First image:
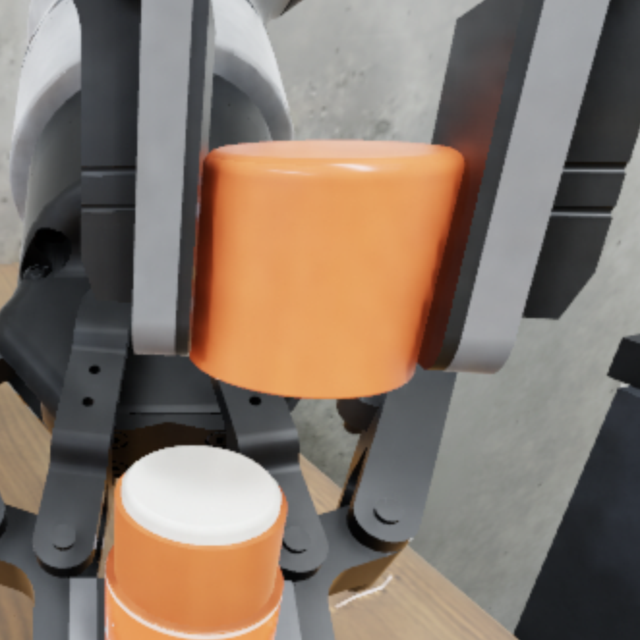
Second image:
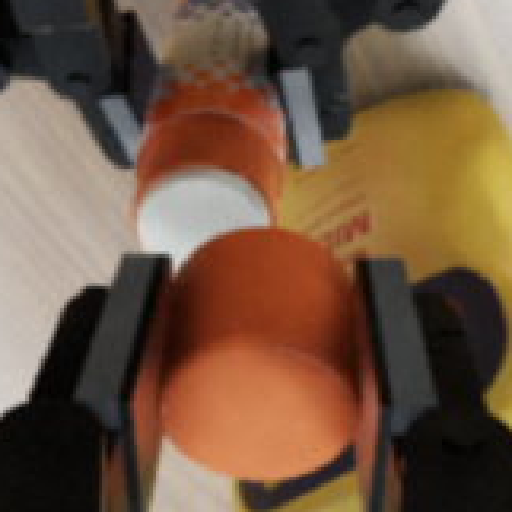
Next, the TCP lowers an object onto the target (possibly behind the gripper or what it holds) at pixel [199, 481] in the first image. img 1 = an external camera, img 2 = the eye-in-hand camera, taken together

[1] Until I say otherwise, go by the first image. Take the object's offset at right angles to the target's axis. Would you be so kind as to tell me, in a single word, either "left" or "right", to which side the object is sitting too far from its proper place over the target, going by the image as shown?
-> right

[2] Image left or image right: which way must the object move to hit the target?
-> Image left

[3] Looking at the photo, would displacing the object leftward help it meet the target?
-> Yes

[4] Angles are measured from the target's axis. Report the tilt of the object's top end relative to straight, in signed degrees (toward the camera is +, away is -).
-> -3°

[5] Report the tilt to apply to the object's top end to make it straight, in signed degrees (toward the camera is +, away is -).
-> +3°

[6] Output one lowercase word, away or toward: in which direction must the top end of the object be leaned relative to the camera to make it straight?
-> toward
